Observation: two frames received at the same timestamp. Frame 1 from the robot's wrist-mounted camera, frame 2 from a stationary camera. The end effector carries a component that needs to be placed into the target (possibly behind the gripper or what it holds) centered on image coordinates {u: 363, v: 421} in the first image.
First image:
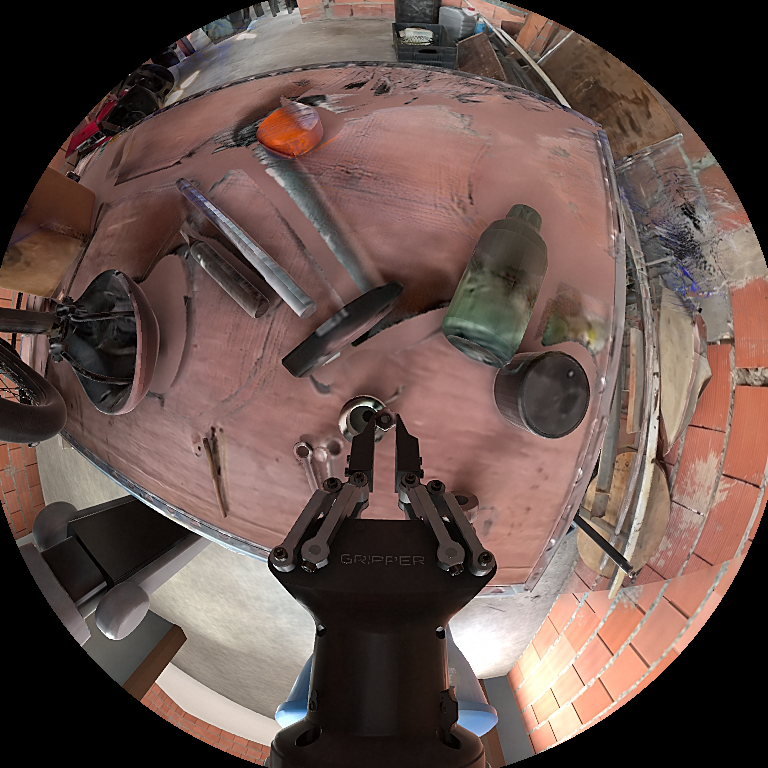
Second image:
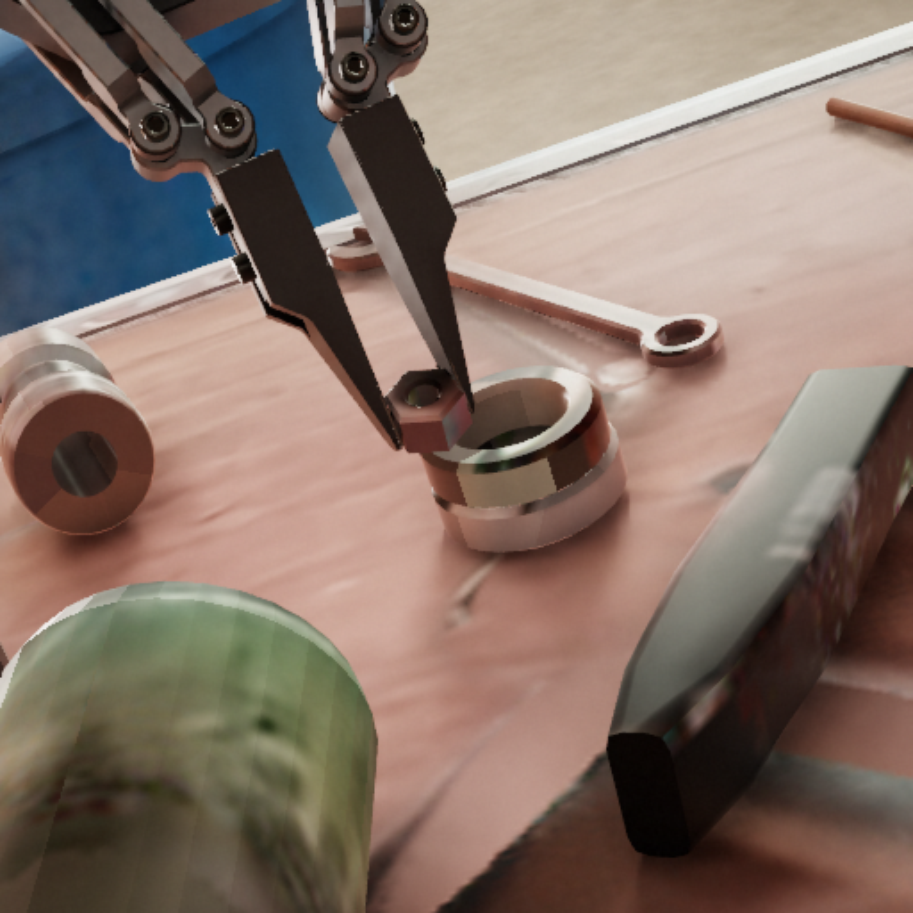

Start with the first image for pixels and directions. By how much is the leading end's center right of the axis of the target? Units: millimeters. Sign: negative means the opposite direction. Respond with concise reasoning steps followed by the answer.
Leading end at (385, 420), target at (363, 421)
Gap along the axis ≈ 5.4 mm
Pushed straight in, it lands at (385, 418)
Its miss has a component of 21.9 px right
Scale that way ≈ 1.37 px/mm
Offset = 21.9 / 1.37 = 16.0 mm
Answer: 16.0
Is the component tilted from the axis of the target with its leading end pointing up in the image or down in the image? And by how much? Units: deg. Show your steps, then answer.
Leading end at (385, 420)
10 mm back along its center line: (385, 418)
If it were straight, that would be at (384, 422)
The difference has a component of 4.1 px up in the image
At about 1.46 px/mm, that's 4.1 / 1.46 = 2.8 mm
Its tail end leans asin(2.8 / 10) = 16° that way, so its leading end points down in the image
Answer: 16° down
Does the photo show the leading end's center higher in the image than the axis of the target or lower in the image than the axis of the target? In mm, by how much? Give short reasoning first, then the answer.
Leading end at (385, 420), target at (363, 421)
Gap along the axis ≈ 5.4 mm
Pushed straight in, it lands at (385, 418)
Its miss has a component of 3.4 px up in the image
Scale that way ≈ 1.35 px/mm
Offset = 3.4 / 1.35 = 2.5 mm
Answer: 2.5 mm higher
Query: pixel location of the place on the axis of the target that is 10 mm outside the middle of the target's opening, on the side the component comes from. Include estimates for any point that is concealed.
(362, 424)
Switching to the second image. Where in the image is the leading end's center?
(432, 428)
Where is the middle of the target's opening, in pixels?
(506, 413)
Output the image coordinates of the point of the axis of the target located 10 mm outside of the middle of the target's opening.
(493, 370)
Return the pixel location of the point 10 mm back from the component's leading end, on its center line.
(422, 392)
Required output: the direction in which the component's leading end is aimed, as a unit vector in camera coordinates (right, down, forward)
[0.17, 0.67, 0.72]
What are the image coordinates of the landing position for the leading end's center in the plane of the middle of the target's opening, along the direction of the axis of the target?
(439, 451)
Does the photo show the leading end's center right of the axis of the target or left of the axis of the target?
left
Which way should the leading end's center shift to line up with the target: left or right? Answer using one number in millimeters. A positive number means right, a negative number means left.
14.7
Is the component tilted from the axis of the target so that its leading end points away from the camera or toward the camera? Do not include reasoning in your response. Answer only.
away
